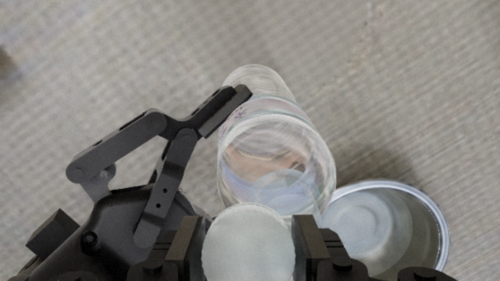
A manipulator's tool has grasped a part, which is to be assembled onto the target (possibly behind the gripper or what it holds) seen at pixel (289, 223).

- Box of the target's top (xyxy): [257, 193, 321, 251]
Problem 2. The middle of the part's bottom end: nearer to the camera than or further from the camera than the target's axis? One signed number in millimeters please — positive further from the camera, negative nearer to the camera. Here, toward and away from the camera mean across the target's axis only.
-4
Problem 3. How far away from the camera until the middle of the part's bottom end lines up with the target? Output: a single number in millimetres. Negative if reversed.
4
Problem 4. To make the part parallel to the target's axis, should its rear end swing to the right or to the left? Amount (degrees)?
Right, 1°
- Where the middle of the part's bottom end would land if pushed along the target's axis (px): x=246, y=222
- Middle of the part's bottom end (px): x=248, y=246
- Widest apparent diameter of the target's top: 65 px
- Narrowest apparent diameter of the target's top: 57 px
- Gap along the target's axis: 17 mm
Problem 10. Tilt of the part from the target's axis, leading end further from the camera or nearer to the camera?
Further
